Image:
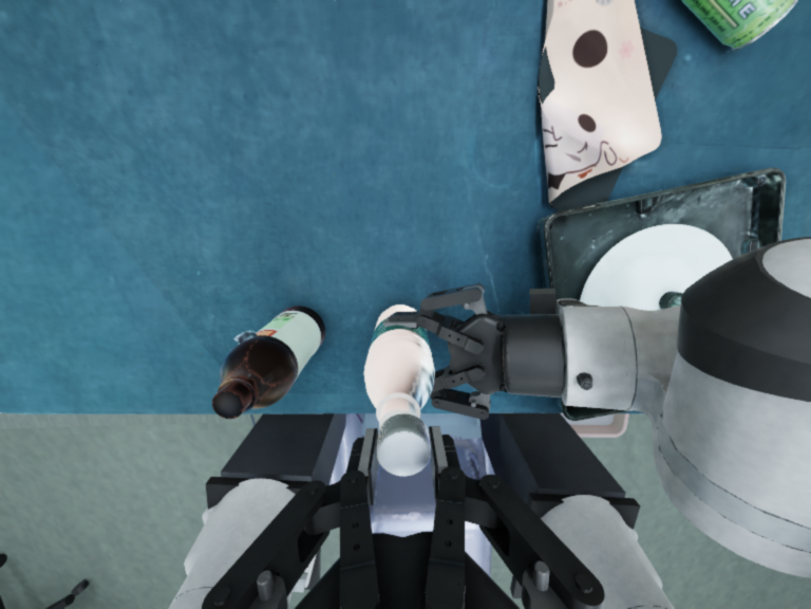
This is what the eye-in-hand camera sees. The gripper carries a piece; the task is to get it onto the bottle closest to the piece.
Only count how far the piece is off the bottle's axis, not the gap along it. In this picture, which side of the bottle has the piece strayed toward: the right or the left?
It has strayed toward the right.
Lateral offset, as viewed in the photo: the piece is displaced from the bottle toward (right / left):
Right
